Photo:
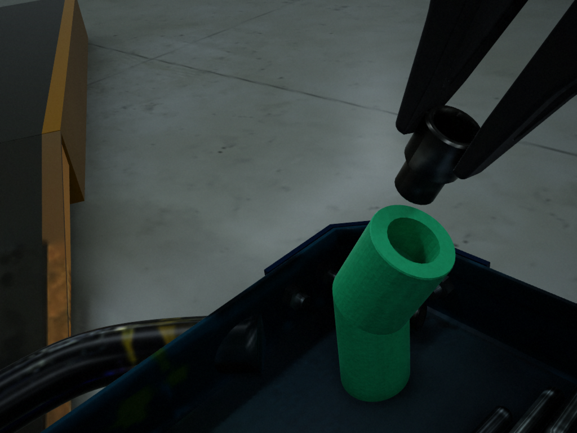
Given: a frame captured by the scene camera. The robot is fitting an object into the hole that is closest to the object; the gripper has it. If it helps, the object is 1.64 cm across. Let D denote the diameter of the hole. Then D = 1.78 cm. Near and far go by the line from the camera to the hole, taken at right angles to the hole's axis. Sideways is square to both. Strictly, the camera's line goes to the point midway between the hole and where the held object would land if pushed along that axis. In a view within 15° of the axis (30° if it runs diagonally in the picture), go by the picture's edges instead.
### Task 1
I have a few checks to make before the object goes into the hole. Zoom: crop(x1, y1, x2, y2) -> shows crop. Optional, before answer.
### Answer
crop(280, 130, 470, 320)
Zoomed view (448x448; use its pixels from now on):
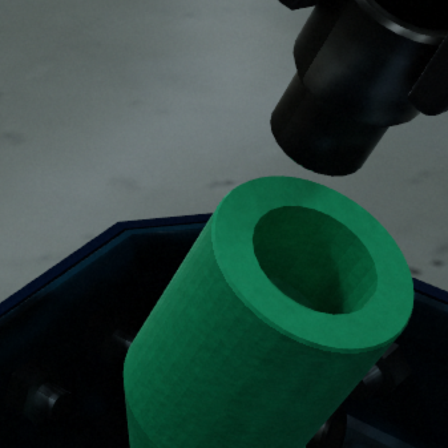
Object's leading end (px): (316, 140)
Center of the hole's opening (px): (315, 258)
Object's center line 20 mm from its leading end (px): (392, 21)
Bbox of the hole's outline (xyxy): [252, 205, 377, 314]
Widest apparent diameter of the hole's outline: 139 px
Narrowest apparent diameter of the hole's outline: 91 px
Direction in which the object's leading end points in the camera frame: [-0.28, 0.63, 0.72]
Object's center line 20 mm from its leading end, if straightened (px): (395, 21)
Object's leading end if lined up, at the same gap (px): (386, 162)
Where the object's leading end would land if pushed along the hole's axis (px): (250, 238)

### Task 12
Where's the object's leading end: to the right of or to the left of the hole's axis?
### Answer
Left

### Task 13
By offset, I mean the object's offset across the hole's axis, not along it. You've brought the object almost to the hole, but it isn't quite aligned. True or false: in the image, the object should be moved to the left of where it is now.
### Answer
False

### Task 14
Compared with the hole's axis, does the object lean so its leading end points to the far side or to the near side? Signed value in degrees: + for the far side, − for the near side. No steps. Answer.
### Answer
1
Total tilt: 1 degree
